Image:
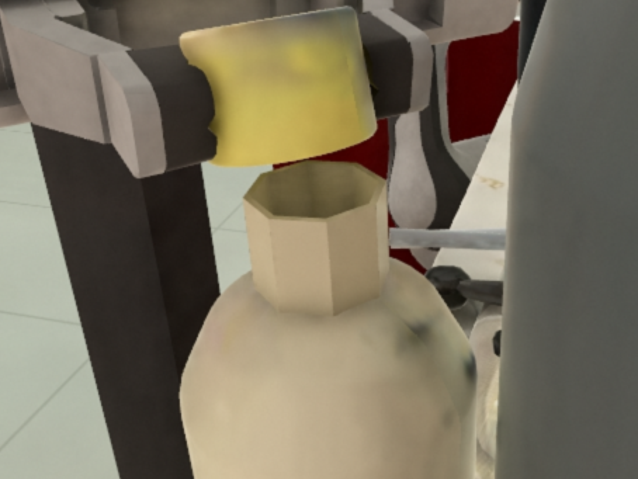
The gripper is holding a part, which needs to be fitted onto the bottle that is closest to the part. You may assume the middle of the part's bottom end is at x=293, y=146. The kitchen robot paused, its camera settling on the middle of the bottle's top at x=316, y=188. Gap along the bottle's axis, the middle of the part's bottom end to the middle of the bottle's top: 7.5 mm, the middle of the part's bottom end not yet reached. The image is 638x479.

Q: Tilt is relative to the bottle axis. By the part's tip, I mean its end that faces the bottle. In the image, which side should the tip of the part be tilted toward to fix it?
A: Left
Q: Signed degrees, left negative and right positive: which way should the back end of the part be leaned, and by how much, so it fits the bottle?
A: +6°
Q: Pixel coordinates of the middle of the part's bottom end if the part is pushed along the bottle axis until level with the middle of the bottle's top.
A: x=296, y=181
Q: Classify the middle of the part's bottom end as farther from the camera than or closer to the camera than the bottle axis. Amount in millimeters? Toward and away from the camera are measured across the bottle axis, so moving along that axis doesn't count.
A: 4.2 mm farther
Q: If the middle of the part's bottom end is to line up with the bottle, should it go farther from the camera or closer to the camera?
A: closer
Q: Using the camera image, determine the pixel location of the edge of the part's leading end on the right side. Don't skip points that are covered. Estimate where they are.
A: x=377, y=131
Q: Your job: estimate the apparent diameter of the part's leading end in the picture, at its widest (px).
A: 173
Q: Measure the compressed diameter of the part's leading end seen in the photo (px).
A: 28
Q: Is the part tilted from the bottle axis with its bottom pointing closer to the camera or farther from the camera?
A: closer
